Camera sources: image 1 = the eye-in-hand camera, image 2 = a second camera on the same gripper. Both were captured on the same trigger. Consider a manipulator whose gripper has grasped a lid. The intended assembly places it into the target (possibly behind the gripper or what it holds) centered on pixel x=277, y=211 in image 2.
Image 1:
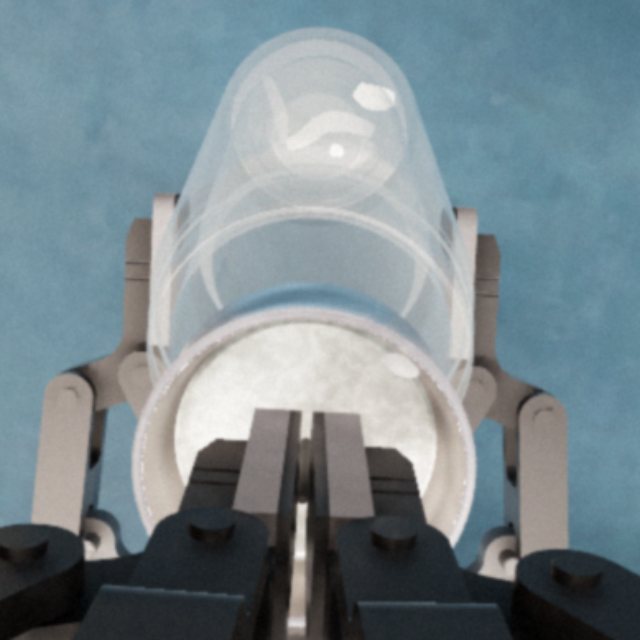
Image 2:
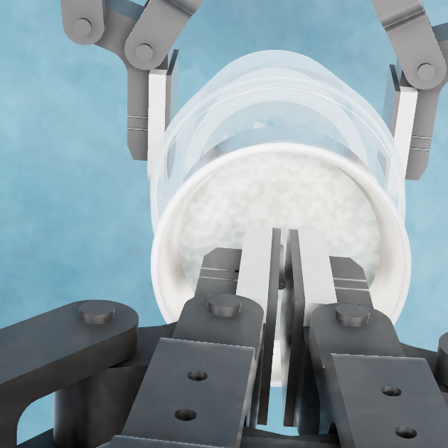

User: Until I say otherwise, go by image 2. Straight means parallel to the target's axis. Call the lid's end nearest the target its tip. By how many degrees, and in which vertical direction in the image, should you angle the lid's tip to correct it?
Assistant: 8° down
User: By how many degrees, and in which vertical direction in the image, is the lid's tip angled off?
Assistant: 8° up
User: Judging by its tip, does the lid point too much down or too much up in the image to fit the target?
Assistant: up
